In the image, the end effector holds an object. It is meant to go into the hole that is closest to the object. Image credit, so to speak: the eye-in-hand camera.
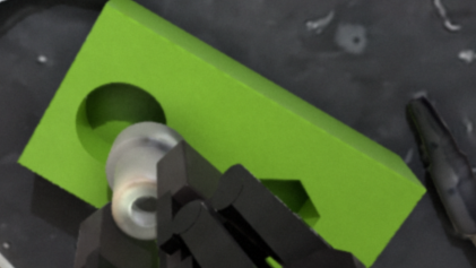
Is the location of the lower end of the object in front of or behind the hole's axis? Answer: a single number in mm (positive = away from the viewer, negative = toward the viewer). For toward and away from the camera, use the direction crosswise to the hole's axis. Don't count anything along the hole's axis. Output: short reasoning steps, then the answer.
Leading end at [151, 158], hole at [120, 126]
Gap along the axis ≈ 2.8 mm
Pushed straight in, it lands at [152, 154]
Its miss has a component of 18.4 px away from the viewer
Scale that way ≈ 3.8 px/mm
Offset = 18.4 / 3.8 = 4.8 mm
Final answer: +4.8
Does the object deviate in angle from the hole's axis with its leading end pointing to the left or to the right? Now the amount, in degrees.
right, 2 deg
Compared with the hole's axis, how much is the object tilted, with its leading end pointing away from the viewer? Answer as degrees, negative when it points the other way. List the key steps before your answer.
If it were straight, the object would be seen about 19° from end-on
It's seen about 27° from end-on
Its tail end leans 27 - 19 = 8° away from the viewer, so its leading end points toward the viewer
Final answer: -8
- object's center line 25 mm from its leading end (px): [135, 208]
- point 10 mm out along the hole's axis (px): [116, 137]
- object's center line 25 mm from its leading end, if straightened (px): [143, 195]
